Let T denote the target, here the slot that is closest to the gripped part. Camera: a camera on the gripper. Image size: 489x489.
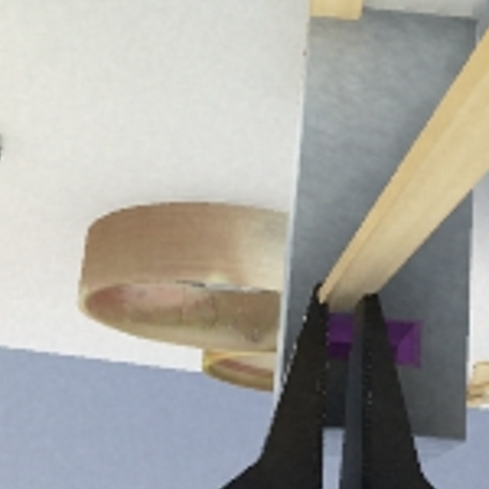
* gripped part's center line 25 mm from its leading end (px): (369, 264)

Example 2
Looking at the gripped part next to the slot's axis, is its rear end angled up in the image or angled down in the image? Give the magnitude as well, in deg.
down, 2 degrees

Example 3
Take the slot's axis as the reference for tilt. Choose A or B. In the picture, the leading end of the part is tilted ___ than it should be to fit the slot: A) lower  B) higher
B

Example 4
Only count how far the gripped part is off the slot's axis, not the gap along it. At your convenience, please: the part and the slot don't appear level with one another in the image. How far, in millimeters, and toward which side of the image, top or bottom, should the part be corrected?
Toward the bottom, 4.0 mm
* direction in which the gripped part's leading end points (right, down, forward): [-0.11, 0.22, 0.97]

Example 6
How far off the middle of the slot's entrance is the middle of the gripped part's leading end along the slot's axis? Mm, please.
Hard to tell from nearly end-on: probably 0 to 17 mm. A look from the side would help.
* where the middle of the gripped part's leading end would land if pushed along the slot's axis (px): (333, 314)
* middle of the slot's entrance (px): (371, 339)

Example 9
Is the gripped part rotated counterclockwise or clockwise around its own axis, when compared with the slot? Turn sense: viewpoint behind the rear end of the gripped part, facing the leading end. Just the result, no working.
counterclockwise

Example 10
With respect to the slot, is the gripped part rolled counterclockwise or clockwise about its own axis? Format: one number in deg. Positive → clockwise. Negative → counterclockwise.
-20

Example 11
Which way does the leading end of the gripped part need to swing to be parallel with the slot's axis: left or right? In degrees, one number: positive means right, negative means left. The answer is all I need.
4
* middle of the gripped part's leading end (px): (337, 306)

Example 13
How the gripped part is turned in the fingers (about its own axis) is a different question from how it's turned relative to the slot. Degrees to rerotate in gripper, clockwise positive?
+21°

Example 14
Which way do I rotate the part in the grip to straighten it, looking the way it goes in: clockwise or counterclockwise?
clockwise
